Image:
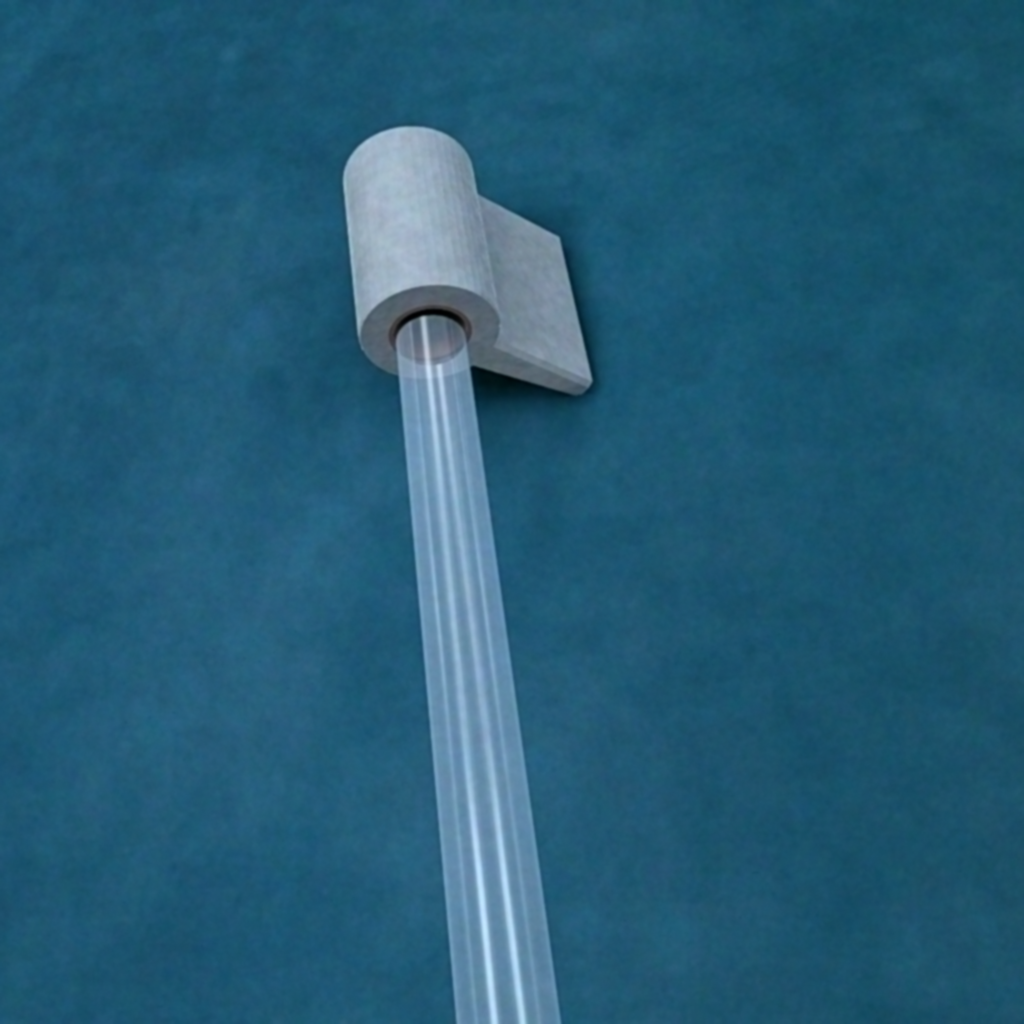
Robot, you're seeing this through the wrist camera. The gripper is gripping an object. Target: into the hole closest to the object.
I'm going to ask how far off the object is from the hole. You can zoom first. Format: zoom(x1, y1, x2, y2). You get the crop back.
zoom(260, 270, 590, 600)
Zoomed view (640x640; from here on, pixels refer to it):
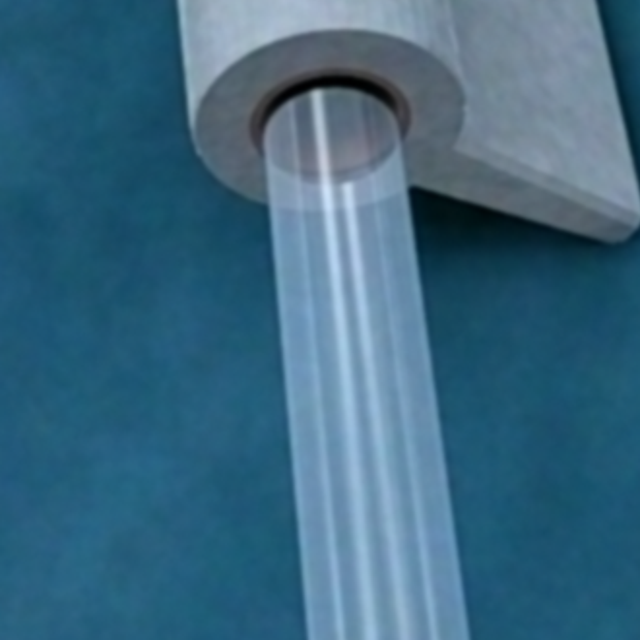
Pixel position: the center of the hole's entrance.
[330, 124]
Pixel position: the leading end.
[331, 137]
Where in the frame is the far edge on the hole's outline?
[337, 170]
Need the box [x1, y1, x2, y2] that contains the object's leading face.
[264, 88, 398, 184]
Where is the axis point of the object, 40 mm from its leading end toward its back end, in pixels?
[377, 541]
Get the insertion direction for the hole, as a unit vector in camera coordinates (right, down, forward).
[-0.14, -0.84, 0.53]
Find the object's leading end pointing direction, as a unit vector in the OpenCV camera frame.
[-0.12, -0.80, 0.59]
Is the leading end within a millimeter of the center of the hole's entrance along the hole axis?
yes
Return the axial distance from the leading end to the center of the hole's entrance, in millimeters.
0.5 mm
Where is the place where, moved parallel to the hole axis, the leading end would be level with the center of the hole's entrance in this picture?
[331, 133]
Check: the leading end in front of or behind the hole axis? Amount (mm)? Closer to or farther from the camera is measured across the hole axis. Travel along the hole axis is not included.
behind, 1.1 mm
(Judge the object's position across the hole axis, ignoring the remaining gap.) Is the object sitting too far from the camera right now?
Yes
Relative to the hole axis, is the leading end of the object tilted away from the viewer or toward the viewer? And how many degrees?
away, 5°
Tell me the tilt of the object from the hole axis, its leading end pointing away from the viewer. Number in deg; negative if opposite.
5
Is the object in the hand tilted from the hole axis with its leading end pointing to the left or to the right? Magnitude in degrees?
right, 1°
